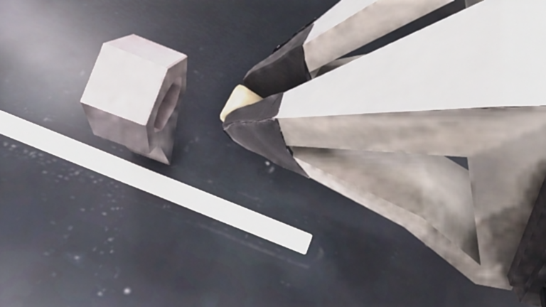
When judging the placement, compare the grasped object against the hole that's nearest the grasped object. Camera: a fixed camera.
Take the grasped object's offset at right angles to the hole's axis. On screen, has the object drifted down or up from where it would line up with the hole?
Up

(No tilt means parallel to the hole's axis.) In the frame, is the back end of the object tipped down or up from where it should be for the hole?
down

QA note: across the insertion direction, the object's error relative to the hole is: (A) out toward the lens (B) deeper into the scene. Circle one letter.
B

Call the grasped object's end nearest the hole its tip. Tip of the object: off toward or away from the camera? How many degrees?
Toward, 9°
